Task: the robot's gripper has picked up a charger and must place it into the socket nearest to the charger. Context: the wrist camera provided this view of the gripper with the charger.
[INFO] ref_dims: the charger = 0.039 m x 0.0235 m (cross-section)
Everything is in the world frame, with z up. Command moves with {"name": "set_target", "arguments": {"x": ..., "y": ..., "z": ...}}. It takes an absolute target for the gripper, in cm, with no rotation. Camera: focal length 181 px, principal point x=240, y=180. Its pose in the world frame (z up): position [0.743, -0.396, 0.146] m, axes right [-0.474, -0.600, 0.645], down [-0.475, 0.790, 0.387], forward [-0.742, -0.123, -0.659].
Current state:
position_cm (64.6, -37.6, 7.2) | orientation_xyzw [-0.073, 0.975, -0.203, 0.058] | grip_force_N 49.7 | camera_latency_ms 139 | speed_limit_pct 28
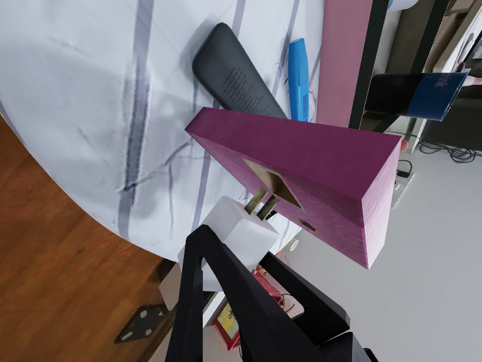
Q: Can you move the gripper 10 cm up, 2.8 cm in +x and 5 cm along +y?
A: {"name": "set_target", "arguments": {"x": 67.4, "y": -32.6, "z": 17.2}}
